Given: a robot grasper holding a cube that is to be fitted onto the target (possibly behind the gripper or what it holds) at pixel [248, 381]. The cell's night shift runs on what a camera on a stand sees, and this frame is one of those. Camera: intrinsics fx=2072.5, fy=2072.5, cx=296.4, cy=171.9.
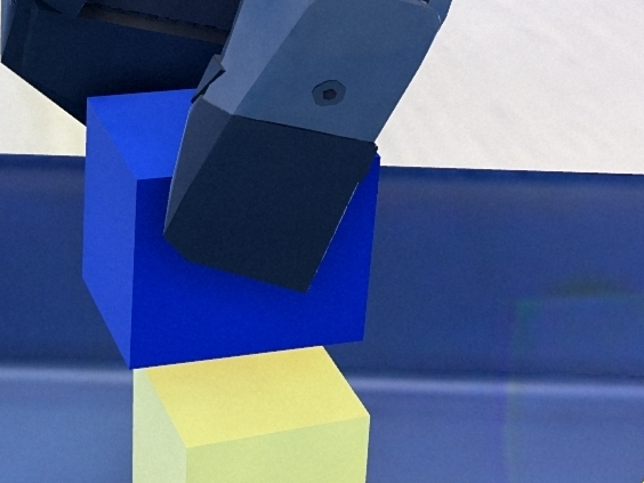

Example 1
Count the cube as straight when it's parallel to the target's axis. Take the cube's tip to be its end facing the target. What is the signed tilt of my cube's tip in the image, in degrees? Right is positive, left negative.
-1.6°
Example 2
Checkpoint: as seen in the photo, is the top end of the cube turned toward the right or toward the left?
right
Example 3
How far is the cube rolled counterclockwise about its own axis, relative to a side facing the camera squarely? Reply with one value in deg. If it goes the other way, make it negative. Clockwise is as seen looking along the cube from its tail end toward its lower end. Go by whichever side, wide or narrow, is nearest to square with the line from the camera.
19.3
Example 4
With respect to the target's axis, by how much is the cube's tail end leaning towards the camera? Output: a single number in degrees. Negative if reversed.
-0.4
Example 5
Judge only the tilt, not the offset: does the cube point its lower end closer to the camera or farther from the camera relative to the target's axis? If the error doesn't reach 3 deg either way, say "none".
none
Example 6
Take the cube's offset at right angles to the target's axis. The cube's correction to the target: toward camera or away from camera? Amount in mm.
Toward camera, 3.6 mm.
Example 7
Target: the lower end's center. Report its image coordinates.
(220, 308)
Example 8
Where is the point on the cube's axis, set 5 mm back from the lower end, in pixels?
(221, 279)
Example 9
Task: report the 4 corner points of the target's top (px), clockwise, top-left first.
(131, 348), (305, 321), (371, 415), (185, 447)
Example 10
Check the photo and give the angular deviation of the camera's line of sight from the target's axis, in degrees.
57.4
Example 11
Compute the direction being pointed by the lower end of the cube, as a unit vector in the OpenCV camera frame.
[-0.07, 0.89, 0.44]
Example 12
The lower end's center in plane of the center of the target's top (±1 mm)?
No
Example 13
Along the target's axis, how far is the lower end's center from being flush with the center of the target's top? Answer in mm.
10.4 mm
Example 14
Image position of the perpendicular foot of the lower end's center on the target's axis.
(250, 321)
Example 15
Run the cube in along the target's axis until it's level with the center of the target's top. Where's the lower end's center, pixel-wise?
(218, 367)
